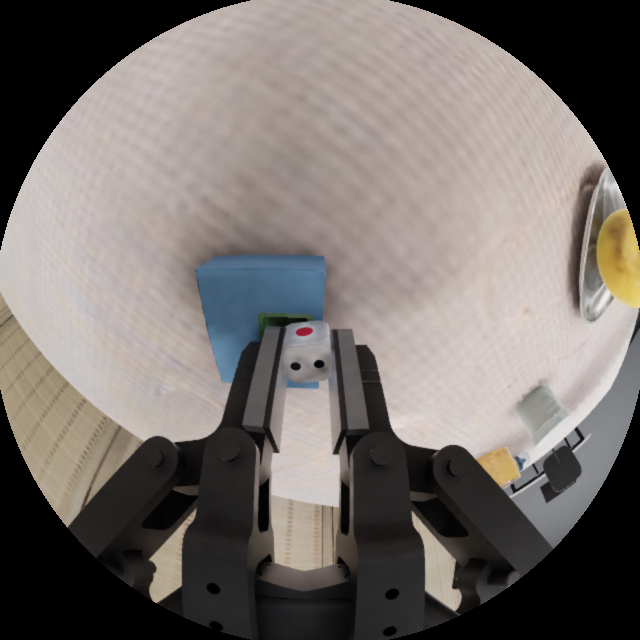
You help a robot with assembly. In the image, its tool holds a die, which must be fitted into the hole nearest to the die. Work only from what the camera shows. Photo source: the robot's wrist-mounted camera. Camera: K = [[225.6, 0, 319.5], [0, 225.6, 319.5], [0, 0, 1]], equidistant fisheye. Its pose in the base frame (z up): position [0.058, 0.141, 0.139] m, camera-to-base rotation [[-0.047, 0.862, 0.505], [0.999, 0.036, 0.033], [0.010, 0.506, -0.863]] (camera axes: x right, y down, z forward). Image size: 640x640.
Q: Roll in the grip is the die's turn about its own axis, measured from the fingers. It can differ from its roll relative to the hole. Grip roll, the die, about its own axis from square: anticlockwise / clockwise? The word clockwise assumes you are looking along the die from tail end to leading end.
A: anticlockwise
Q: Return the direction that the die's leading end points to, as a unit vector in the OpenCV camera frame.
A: [-0.03, -0.46, 0.89]
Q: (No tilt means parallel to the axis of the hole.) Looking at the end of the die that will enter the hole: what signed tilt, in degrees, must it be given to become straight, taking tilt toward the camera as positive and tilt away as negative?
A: 3°
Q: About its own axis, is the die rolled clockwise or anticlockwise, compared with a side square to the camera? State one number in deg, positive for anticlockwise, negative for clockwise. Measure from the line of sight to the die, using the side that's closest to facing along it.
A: 9
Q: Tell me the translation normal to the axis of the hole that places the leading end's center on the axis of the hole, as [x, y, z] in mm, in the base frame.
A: [0.1, -8.6, 0.0]
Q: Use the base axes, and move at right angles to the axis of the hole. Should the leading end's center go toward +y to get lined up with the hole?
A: no
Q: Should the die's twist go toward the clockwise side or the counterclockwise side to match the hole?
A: clockwise
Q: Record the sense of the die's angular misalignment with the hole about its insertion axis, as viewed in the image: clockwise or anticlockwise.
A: anticlockwise
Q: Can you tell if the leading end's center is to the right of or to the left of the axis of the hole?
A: right
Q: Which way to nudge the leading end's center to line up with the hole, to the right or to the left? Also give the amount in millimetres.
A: 8.5 mm left
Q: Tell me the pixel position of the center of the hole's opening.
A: (285, 336)
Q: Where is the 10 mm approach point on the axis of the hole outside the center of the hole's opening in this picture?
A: (282, 353)
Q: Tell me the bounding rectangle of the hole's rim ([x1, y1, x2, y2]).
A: [262, 316, 308, 354]
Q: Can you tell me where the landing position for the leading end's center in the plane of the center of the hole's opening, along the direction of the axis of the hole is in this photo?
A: (308, 337)
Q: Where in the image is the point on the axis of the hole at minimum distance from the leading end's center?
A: (285, 339)
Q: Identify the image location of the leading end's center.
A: (308, 339)
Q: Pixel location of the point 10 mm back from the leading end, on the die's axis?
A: (307, 355)
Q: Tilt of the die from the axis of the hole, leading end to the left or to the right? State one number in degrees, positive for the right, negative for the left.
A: -1
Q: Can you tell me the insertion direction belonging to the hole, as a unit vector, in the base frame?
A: [0.00, 0.00, -1.00]
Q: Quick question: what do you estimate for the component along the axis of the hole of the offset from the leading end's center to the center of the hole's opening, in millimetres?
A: 1.6
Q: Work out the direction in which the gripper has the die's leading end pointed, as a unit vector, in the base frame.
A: [0.05, -0.02, -1.00]
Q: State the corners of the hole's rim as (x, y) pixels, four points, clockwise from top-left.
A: (262, 316), (308, 318), (307, 354), (266, 352)
